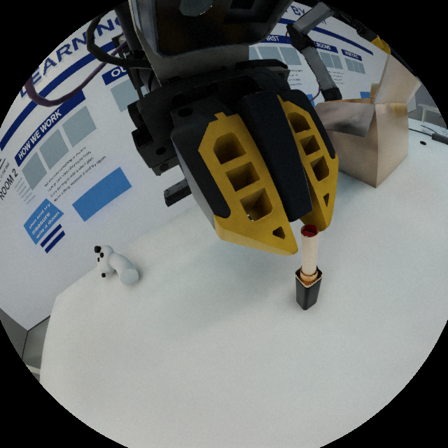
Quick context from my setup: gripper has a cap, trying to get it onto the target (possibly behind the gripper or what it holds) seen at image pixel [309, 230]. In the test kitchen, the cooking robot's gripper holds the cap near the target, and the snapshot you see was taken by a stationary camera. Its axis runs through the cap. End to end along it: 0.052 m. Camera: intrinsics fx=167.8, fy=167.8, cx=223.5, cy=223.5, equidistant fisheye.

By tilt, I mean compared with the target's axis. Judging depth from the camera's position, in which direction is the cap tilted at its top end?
Away from the camera's position
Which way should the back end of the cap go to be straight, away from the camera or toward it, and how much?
Toward the camera, 9 degrees.
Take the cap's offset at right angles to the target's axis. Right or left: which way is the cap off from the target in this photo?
It's off to the left.
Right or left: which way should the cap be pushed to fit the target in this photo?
It should be pushed to the right.
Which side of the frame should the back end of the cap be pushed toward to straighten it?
Right
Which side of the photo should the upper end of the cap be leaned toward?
The right.
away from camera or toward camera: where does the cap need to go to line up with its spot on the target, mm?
toward camera, 3.2 mm
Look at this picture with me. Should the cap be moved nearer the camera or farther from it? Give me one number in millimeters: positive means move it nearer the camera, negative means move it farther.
+3.2 mm
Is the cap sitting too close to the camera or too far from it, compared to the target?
Too far
